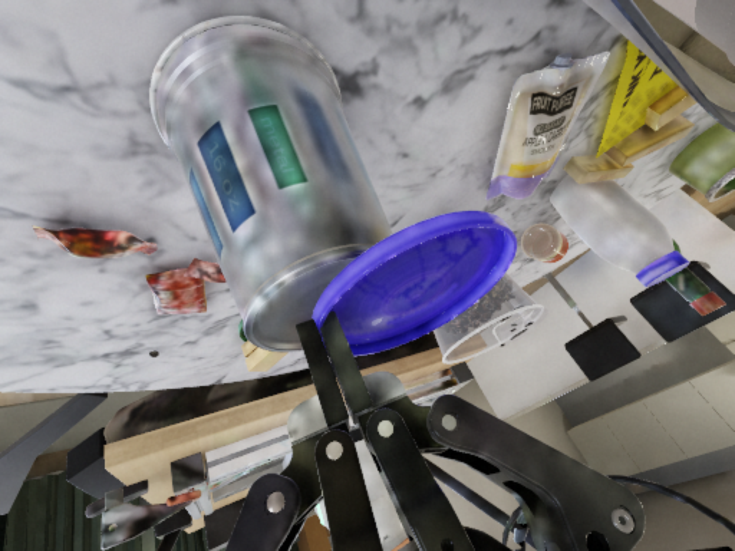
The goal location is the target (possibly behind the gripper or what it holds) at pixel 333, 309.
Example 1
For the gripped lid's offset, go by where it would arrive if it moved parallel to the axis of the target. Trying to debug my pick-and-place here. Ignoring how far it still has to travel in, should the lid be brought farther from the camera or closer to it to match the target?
Closer
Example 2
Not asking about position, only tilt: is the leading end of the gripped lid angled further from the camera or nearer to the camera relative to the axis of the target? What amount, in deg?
0 degrees
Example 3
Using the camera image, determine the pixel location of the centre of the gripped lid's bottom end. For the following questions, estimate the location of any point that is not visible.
[412, 288]
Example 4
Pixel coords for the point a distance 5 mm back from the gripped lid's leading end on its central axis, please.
[417, 298]
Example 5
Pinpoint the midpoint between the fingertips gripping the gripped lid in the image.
[318, 329]
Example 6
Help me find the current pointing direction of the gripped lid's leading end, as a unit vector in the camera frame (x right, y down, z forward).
[-0.39, -0.78, 0.49]
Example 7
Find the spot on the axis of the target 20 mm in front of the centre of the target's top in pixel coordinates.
[353, 356]
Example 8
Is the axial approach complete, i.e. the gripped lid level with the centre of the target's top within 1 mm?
yes
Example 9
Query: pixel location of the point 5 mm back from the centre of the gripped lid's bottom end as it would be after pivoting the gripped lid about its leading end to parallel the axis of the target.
[417, 298]
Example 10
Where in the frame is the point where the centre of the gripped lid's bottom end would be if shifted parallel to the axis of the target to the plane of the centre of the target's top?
[411, 287]
